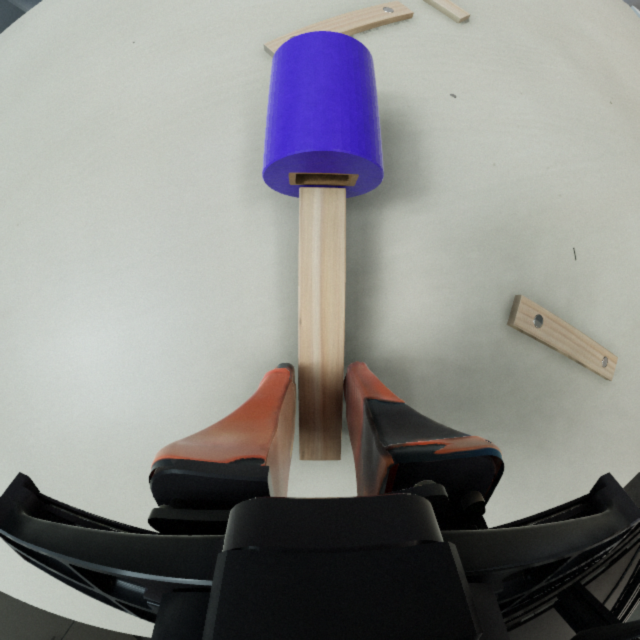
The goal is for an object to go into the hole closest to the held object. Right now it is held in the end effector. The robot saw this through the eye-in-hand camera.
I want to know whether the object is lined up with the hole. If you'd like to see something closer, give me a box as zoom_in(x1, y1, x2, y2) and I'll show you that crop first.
zoom_in(210, 110, 460, 360)
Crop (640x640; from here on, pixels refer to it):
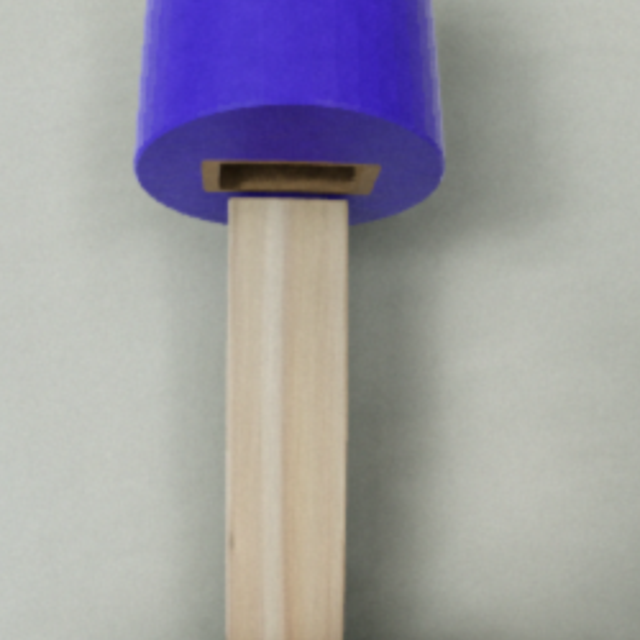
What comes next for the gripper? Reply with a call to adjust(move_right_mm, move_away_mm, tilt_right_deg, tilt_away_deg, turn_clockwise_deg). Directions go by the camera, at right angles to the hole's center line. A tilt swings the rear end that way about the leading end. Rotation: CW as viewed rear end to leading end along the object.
adjust(0.2, -8.0, 0, -6, 3)
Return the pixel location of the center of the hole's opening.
(289, 177)
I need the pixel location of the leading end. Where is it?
(288, 202)
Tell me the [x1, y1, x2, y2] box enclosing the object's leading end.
[228, 196, 348, 210]
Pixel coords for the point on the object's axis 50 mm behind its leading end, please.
(285, 543)
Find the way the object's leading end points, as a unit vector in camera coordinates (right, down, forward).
[0.01, -0.99, -0.12]
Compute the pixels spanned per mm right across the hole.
7.3
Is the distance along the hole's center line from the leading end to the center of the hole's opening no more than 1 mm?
yes
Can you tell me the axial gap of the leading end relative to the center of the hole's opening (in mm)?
1 mm
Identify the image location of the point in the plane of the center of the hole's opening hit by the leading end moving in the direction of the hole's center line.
(288, 199)
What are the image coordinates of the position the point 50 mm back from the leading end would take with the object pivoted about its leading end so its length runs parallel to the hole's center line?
(288, 545)
